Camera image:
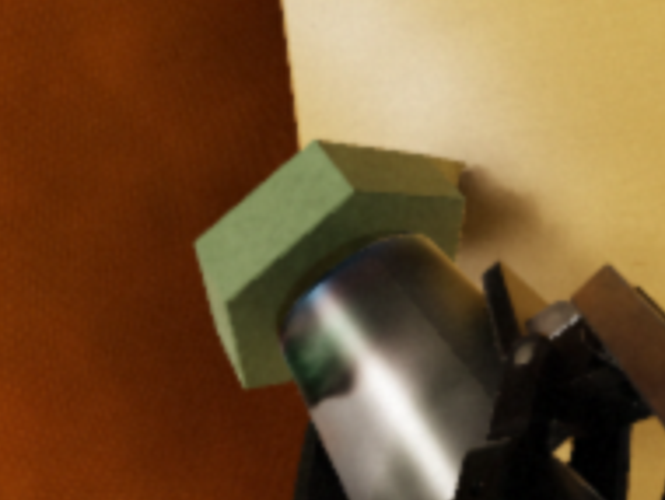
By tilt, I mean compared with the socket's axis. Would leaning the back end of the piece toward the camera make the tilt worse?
No
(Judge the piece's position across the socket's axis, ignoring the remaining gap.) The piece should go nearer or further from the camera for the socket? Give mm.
Further, 19 mm.
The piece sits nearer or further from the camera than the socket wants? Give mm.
Nearer, 19 mm.
